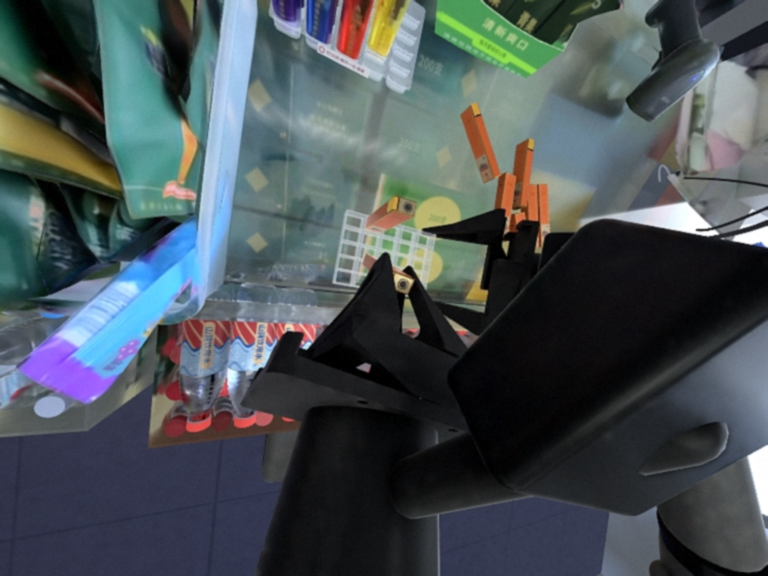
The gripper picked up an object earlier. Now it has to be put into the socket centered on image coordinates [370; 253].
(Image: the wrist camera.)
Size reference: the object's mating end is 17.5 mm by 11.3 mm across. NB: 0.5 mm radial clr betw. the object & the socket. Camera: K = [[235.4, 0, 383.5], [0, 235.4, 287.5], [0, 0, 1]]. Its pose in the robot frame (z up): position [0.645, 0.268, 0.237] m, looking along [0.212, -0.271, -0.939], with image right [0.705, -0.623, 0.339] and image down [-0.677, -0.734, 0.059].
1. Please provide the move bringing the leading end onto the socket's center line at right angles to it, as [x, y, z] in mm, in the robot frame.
[6.8, 6.1, 0.0]
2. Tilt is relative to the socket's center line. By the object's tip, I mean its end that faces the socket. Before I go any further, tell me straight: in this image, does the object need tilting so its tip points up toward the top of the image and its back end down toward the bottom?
No
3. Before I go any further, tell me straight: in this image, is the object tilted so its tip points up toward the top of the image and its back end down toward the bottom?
Yes
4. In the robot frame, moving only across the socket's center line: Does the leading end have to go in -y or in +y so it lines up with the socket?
+y
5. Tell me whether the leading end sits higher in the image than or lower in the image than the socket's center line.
Lower
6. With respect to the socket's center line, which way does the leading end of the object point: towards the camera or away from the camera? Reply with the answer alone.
Away
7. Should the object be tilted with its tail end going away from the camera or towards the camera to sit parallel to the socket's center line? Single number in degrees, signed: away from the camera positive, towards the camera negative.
7.4
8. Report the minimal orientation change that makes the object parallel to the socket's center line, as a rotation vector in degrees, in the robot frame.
[-5, 11, 0]
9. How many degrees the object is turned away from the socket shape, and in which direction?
9.1° clockwise
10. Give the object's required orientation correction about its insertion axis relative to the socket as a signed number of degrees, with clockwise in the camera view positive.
-9.1°
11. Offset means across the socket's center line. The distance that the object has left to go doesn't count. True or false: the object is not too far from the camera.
True
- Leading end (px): (372, 262)
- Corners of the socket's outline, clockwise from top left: (362, 244), (380, 248), (378, 261), (360, 257)
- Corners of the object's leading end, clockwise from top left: (366, 253), (383, 259), (378, 270), (361, 264)
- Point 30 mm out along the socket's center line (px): (380, 250)
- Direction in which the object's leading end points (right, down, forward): [-0.25, -0.26, 0.93]
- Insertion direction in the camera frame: [-0.34, -0.06, 0.94]
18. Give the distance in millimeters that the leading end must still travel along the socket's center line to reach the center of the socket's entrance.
Hard to tell at this size: about 0 to 24 mm. A closer look would settle it.
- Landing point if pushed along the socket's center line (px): (369, 262)
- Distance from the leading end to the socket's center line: 9.1 mm
